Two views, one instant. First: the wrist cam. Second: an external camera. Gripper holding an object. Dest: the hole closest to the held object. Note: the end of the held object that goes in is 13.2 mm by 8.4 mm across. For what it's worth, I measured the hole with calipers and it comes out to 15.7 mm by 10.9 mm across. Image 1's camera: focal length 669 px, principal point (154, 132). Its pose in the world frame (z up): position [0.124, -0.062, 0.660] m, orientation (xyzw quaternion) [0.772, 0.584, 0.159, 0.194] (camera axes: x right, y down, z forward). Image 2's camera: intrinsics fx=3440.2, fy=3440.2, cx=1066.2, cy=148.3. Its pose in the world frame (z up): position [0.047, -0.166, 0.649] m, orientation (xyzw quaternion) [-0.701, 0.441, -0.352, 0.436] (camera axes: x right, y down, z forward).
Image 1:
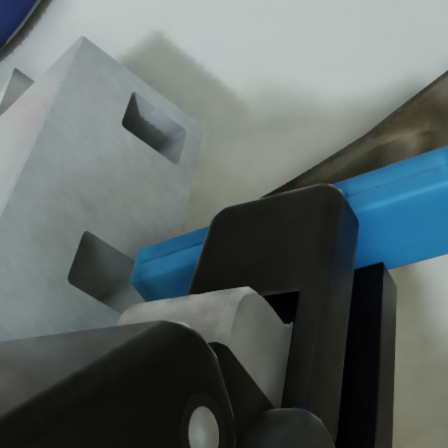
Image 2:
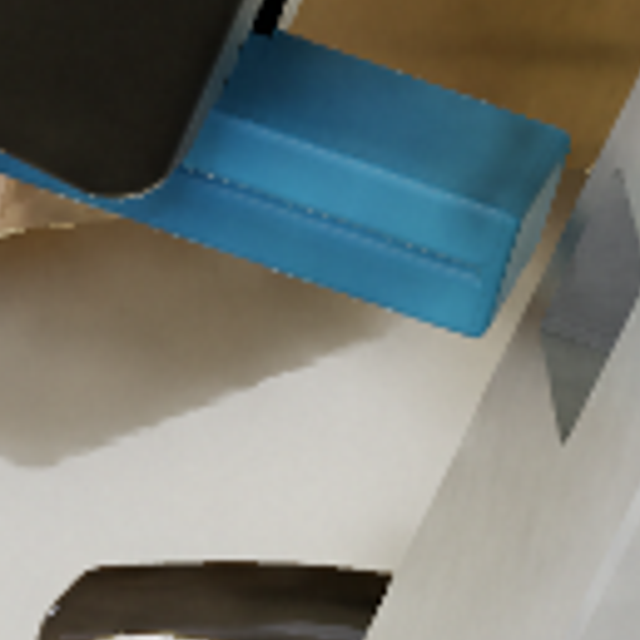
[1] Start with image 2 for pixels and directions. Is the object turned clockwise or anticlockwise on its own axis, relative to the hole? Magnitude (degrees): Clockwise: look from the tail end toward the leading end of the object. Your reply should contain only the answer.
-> clockwise, 7°

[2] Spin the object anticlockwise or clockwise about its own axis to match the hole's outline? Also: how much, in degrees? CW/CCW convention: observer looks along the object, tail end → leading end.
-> anticlockwise, 7°
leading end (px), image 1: (152, 289)

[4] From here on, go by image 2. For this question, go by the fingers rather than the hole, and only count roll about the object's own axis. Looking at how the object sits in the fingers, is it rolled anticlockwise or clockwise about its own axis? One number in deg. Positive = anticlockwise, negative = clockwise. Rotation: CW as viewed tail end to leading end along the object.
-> 1

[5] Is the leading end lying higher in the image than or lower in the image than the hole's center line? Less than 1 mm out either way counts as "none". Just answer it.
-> higher

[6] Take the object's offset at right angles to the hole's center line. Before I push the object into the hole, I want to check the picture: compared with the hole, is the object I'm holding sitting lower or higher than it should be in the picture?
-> higher
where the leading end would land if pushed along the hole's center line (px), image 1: (142, 293)
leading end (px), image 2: (529, 236)

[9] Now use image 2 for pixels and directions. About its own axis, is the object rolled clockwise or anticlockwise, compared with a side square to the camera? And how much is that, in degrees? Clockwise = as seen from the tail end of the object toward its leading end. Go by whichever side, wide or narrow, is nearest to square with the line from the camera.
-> clockwise, 27°
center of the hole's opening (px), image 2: (591, 301)
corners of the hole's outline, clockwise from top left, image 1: (84, 228), (151, 271), (138, 324), (66, 281)
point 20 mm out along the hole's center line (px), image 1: (184, 237)

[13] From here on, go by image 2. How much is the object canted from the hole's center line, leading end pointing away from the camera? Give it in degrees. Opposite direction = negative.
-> -18
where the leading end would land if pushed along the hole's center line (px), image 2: (577, 253)
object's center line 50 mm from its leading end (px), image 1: (440, 205)
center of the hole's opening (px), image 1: (111, 276)

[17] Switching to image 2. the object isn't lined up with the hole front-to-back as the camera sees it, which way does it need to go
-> forward, toward the camera

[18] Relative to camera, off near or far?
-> Far

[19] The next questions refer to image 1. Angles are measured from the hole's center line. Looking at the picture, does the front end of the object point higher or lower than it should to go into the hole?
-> higher
